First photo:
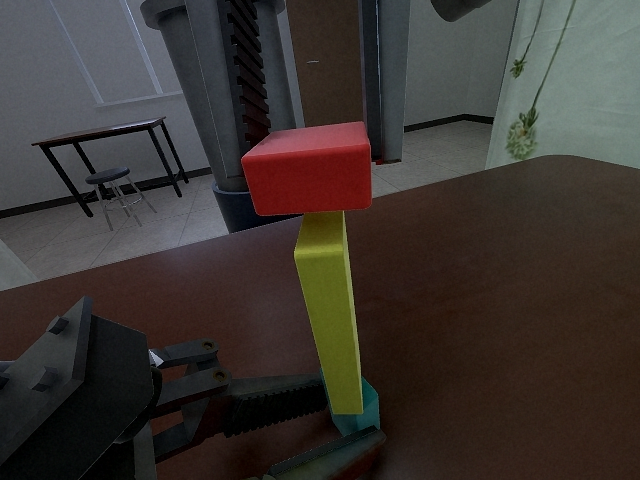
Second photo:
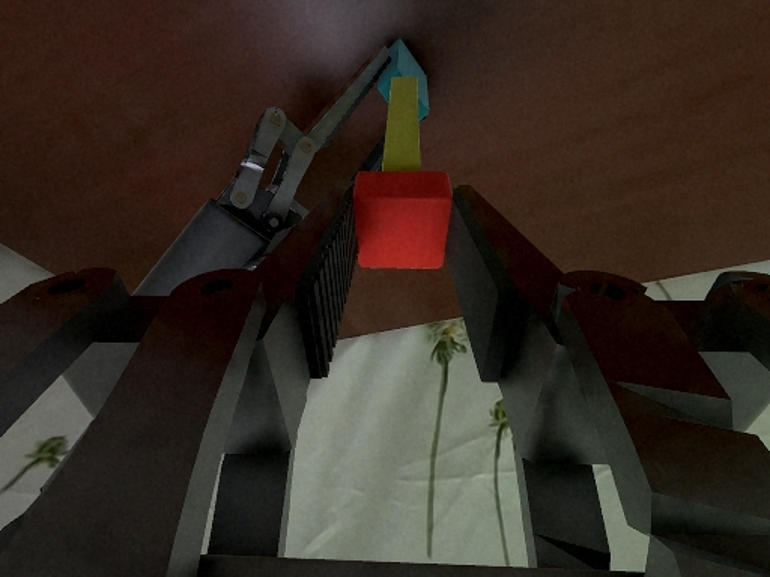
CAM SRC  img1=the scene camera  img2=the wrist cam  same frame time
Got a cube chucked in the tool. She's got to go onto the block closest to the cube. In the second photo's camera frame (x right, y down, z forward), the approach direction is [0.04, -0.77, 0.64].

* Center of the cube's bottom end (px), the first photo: [318, 190]
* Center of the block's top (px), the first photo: [321, 224]
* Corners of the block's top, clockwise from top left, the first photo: [304, 205], [343, 202], [343, 249], [292, 252]
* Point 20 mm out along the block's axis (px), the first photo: [311, 157]
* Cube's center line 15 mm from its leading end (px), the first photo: [310, 137]
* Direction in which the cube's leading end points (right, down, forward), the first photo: [0.13, 0.83, 0.54]
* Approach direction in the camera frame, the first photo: [0.14, 0.83, 0.53]
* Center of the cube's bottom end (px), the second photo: [401, 208]
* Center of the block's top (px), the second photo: [401, 201]
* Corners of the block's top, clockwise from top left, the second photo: [381, 166], [420, 166], [418, 230], [385, 230]
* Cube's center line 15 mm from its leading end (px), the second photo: [401, 237]
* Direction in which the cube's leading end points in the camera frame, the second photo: [0.03, -0.77, 0.64]
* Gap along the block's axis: 9.3 mm
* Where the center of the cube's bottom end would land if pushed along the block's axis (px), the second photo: [401, 193]
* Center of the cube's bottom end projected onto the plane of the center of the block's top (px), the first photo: [322, 218]

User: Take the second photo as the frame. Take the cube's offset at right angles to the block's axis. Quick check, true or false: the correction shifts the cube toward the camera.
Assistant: False

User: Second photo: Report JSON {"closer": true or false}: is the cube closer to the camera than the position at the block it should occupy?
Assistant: {"closer": true}

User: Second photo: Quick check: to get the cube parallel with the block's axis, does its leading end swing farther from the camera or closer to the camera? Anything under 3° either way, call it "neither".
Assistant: neither

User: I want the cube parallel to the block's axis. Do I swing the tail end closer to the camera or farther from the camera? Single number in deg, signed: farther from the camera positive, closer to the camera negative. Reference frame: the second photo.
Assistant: 0

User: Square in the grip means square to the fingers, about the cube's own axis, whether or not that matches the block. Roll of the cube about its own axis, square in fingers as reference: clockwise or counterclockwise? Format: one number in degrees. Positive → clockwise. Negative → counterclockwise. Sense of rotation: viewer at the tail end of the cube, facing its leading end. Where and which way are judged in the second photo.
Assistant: 1

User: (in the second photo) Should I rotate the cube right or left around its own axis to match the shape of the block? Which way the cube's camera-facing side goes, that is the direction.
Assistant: Left

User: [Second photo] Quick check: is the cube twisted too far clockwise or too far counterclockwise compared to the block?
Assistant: clockwise
